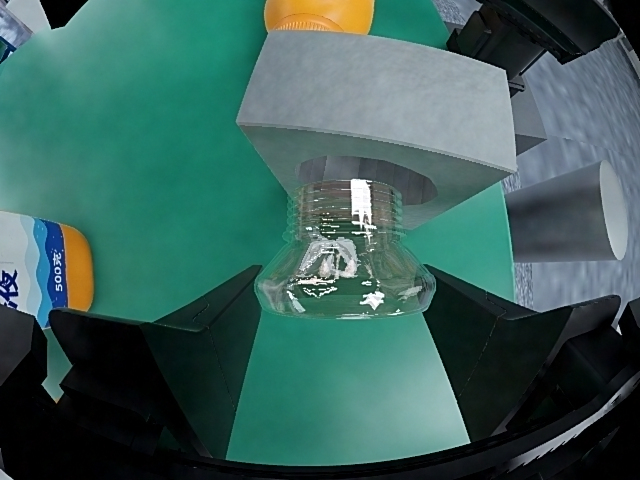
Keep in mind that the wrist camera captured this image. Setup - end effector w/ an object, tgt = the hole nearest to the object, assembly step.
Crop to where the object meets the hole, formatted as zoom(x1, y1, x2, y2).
zoom(220, 50, 530, 360)
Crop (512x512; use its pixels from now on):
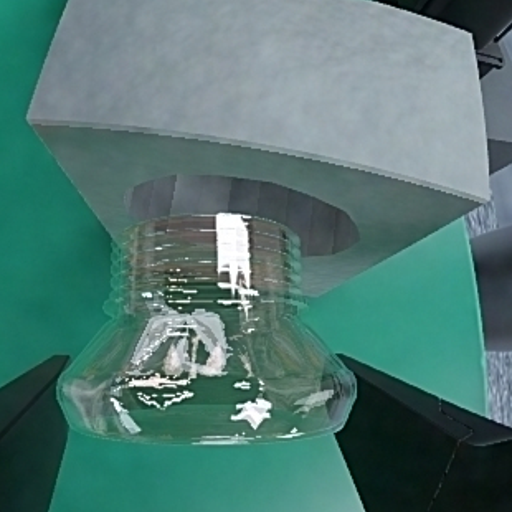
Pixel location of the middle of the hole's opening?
(240, 224)
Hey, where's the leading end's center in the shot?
(205, 244)
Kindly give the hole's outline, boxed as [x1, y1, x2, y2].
[123, 174, 358, 257]
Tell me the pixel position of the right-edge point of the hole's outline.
(355, 246)
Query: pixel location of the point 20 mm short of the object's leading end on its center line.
(206, 329)
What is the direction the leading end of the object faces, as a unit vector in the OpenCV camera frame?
[0.00, -0.99, 0.15]
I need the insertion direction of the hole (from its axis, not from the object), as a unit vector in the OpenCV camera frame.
[0.18, -0.98, 0.08]
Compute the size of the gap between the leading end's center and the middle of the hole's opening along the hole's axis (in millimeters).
6
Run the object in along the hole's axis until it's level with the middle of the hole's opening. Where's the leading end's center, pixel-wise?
(209, 220)
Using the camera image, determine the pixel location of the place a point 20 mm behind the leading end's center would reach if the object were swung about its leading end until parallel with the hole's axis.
(191, 329)
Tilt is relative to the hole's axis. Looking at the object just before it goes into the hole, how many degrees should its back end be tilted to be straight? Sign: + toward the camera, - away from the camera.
-3.0°
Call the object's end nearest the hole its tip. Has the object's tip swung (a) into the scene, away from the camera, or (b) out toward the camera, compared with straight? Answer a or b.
a
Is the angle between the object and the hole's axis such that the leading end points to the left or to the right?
left
